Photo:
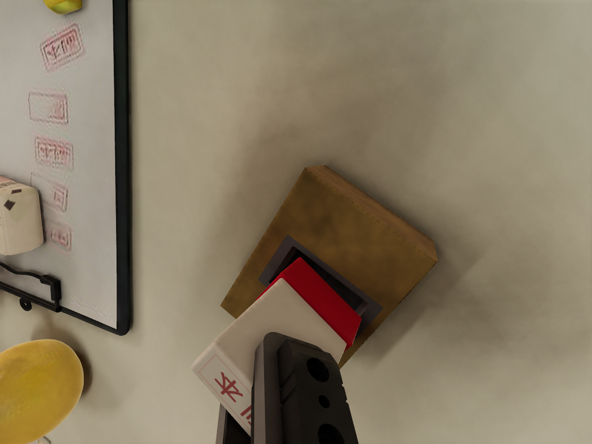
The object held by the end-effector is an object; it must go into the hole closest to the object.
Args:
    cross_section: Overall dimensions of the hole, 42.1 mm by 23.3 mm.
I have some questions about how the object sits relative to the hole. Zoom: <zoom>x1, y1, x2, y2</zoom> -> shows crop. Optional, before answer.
<zoom>180, 140, 450, 410</zoom>
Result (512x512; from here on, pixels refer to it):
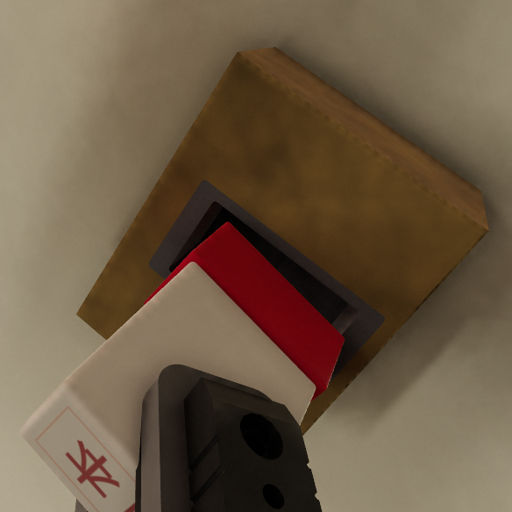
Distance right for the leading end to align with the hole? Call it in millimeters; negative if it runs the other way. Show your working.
Leading end at (261, 301), hole at (259, 290)
Gap along the axis ≈ 4.8 mm
Pushed straight in, it lands at (266, 293)
Its miss has a component of 8.0 px right
Scale that way ≈ 4.08 px/mm
Offset = 8.0 / 4.08 = 2.0 mm
Answer: -2.0
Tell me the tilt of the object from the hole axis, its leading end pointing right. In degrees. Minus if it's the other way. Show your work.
Leading end at (261, 301)
50 mm back along its center line: (164, 436)
If it were straight, that would be at (169, 437)
The difference has a component of 5.0 px left
At about 6.03 px/mm, that's 5.0 / 6.03 = 0.8 mm
Its tail end leans asin(0.8 / 50) = 1° that way, so its leading end points right
Answer: 1
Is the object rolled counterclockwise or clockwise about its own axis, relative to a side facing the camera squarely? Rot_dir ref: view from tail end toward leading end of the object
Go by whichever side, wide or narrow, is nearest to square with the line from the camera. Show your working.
Across its leading end, its midline runs from (205, 244) to (319, 360)
Square to the camera, that would run from (198, 253) to (327, 352)
So it's rolled about 9° clockwise
Answer: clockwise
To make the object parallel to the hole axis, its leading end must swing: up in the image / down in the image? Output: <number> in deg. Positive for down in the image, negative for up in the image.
0
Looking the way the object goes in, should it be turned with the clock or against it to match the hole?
Against it
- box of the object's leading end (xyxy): [182, 219, 346, 382]
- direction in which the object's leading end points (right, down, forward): [0.36, -0.20, 0.91]
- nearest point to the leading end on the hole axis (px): (253, 298)
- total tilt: 1°
